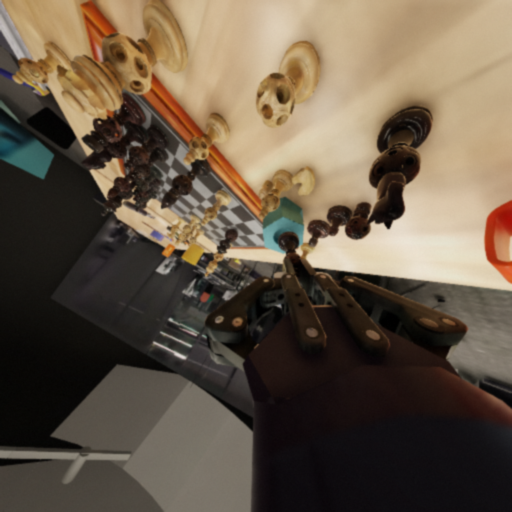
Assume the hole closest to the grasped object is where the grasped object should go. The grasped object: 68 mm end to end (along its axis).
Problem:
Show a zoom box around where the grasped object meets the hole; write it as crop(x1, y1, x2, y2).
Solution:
crop(240, 200, 340, 300)
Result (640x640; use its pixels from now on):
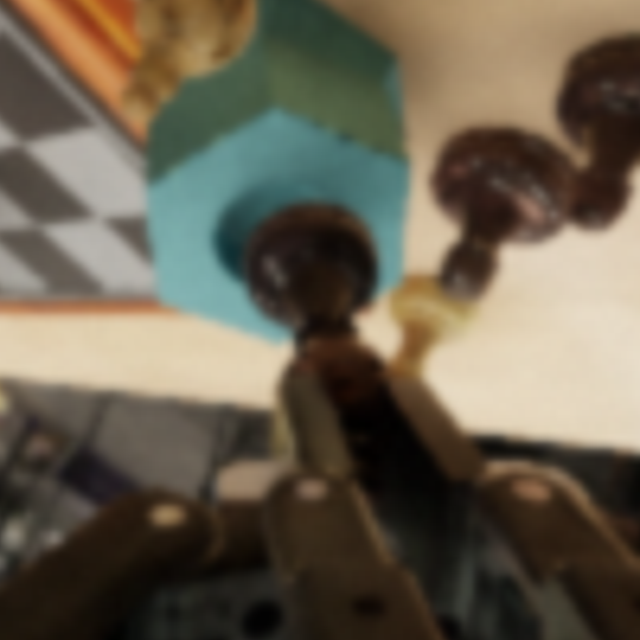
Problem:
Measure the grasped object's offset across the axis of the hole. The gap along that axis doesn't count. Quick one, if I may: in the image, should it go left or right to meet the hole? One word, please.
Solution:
left
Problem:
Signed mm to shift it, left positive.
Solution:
6 mm
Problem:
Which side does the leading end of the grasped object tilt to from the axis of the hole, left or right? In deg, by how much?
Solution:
1 deg left
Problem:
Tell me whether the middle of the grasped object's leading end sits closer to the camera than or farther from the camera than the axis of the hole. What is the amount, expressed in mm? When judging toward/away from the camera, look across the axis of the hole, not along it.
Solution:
5 mm closer
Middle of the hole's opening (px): [277, 238]
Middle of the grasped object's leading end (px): [307, 257]
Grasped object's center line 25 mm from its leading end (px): [323, 332]
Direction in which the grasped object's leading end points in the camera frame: [0.04, -0.65, 0.76]
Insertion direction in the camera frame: [0.05, -0.67, 0.74]
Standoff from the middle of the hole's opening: 15 mm
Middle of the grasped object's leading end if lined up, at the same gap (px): [282, 279]
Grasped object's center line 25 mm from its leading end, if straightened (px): [321, 335]
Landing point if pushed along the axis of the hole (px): [300, 216]
